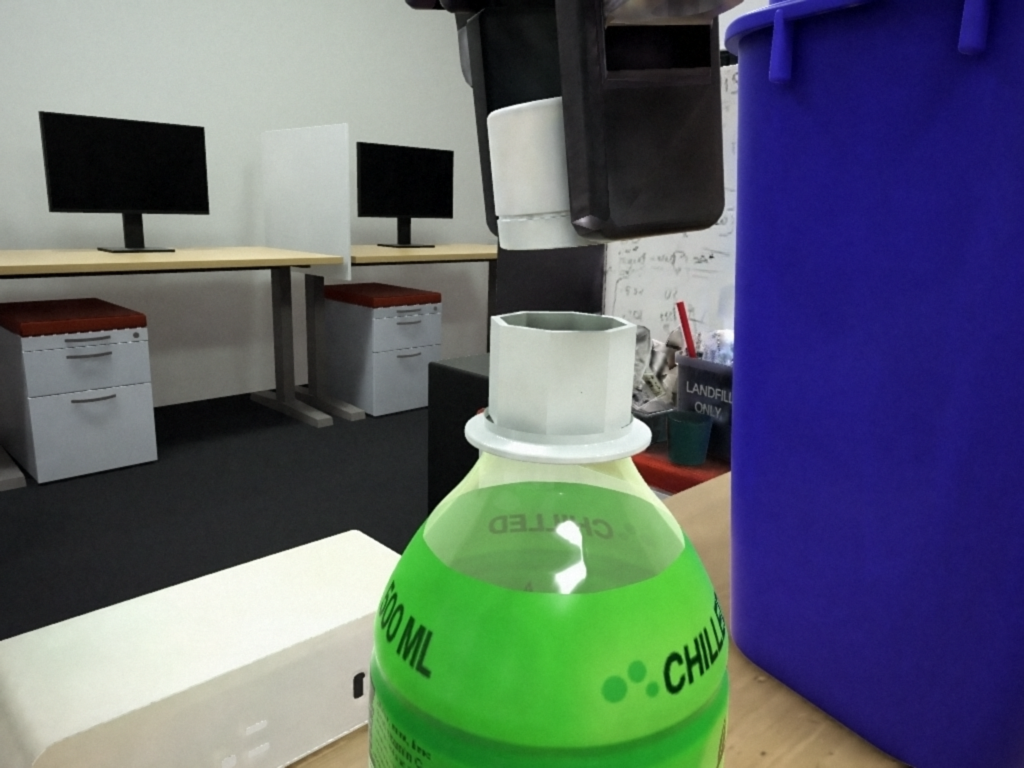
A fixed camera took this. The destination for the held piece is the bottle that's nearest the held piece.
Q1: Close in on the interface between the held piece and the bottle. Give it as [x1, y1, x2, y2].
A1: [410, 110, 770, 470]
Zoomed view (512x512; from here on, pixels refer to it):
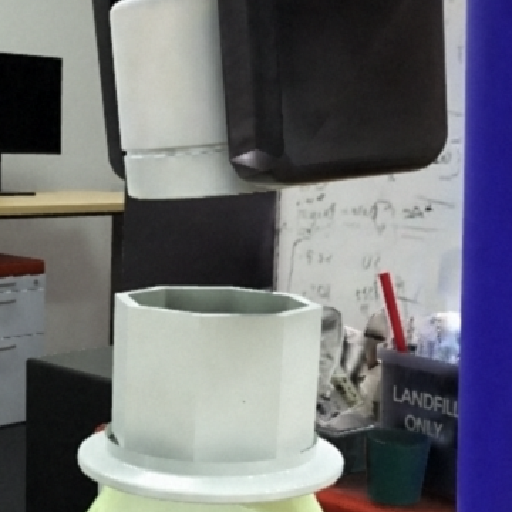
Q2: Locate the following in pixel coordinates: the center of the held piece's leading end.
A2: (257, 182)
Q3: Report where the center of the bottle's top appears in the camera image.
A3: (217, 300)
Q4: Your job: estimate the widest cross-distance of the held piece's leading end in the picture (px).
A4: 262
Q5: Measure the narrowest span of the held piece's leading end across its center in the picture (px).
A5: 20
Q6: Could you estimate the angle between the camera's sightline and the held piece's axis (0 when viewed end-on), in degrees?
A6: 86
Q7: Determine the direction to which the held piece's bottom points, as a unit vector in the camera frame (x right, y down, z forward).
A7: [0.11, 0.96, 0.25]
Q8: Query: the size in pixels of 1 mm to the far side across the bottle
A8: 1.2
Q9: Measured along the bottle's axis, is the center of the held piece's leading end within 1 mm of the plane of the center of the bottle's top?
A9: No
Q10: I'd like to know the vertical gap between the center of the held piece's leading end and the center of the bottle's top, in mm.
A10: 13.9
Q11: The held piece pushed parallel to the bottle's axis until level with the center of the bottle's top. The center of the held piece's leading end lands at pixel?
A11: (251, 302)
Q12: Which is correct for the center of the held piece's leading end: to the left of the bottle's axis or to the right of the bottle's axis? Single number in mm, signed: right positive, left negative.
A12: 4.0
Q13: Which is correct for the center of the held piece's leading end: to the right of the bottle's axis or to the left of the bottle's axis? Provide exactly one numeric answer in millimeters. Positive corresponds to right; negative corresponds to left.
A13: 4.0
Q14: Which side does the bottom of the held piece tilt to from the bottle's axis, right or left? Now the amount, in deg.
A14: 8° right
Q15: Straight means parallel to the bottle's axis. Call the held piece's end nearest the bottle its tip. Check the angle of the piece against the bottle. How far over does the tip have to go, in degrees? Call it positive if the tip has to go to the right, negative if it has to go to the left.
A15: -8°
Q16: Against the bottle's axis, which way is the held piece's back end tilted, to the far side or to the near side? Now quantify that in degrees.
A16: 2° to the near side
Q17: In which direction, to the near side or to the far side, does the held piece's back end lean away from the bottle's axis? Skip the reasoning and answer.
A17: Near side
